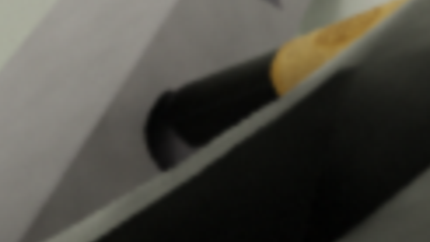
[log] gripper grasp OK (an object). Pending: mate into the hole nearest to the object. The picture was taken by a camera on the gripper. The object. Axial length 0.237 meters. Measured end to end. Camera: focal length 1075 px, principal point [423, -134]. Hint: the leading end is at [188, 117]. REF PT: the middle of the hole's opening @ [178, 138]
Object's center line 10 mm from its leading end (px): [249, 95]
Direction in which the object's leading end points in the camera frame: [-0.77, 0.36, 0.53]
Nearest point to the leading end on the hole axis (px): [190, 135]
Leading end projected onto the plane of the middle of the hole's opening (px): [177, 121]

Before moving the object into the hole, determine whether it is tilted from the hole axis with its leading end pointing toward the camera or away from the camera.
Away

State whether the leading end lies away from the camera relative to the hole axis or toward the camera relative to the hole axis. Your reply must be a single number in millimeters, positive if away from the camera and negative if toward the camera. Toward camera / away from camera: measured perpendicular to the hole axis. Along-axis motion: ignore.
0.6
